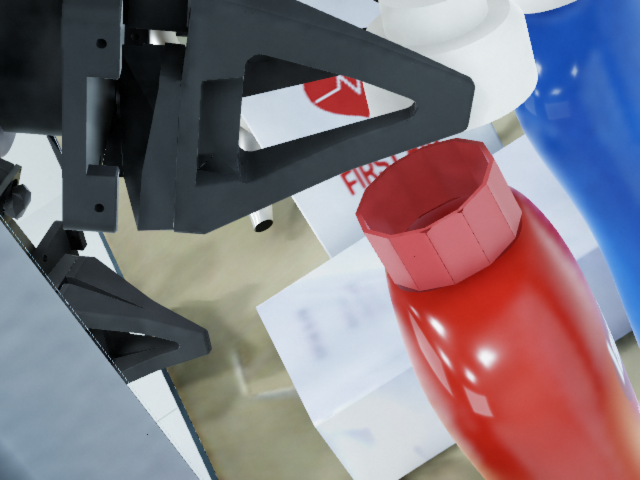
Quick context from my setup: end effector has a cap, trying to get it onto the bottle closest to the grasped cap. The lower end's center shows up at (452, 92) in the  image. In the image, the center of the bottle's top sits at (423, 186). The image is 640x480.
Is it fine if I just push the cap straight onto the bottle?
Not yet. Tilt the cap's back end 13° left, pivoting on its lower end. Shift the cap 19.2 mm left and 20.0 mm to the near side. Then slide it straight on.
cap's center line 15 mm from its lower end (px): (441, 44)
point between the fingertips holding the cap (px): (461, 62)
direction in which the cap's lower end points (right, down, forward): [0.25, 0.80, 0.55]
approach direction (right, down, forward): [0.46, 0.73, 0.51]
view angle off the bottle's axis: 59°
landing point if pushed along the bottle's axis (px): (467, 120)
